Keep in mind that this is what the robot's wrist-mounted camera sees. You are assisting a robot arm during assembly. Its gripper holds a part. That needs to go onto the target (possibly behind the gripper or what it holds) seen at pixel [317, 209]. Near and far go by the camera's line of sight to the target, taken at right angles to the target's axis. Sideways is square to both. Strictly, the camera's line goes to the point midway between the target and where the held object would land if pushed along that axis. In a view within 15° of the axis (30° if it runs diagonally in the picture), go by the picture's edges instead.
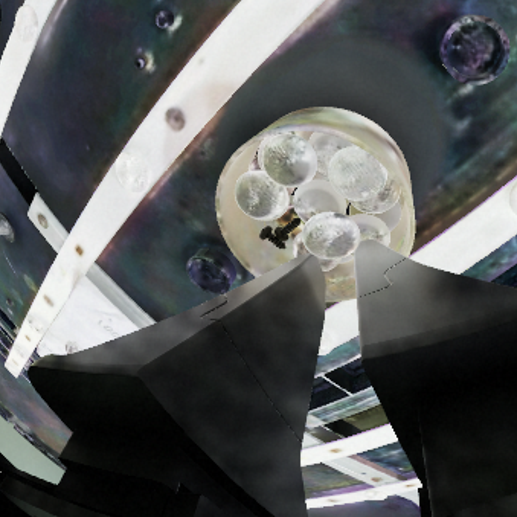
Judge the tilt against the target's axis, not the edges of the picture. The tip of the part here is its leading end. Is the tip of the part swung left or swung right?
It's swung left.

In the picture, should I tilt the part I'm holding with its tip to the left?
No

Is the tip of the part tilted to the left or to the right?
The tip is tilted to the left.

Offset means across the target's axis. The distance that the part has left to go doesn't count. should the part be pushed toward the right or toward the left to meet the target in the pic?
toward the left

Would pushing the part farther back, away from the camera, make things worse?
Yes
